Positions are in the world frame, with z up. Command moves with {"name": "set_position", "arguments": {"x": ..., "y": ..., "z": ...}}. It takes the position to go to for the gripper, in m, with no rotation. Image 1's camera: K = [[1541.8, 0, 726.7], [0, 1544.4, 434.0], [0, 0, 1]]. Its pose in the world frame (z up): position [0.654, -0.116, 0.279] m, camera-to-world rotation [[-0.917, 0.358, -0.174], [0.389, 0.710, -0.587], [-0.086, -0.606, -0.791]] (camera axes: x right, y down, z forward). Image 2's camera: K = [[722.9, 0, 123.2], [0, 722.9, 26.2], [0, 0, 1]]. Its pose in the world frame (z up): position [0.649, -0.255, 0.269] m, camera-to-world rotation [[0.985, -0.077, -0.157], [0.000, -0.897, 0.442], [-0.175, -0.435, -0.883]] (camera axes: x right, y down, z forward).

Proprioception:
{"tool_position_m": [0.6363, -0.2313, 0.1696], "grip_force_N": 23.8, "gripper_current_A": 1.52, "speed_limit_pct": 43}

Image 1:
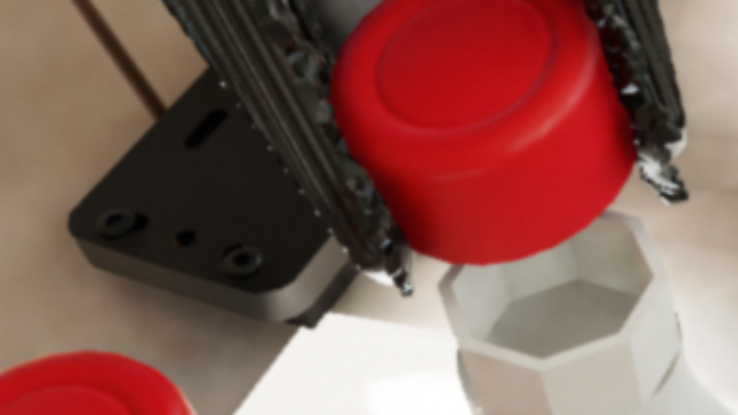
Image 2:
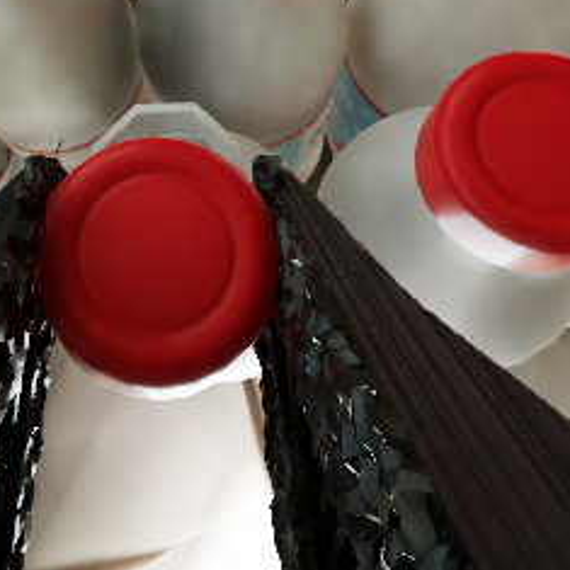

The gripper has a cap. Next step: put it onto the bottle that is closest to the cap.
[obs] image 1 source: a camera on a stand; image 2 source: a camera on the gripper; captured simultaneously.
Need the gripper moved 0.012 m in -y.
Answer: {"name": "set_position", "arguments": {"x": 0.6363, "y": -0.2433, "z": 0.1696}}
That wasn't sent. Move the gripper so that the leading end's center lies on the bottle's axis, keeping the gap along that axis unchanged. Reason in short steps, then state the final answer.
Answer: Now at [0.6363, -0.2313, 0.1696]
Move by [0.0008, 0.0145, 0.0000]
x: 0.6363 + 0.0008 = 0.6371
y: -0.2313 + 0.0145 = -0.2168
z: 0.1696 + 0.0000 = 0.1696
Answer: {"name": "set_position", "arguments": {"x": 0.6371, "y": -0.2168, "z": 0.1696}}
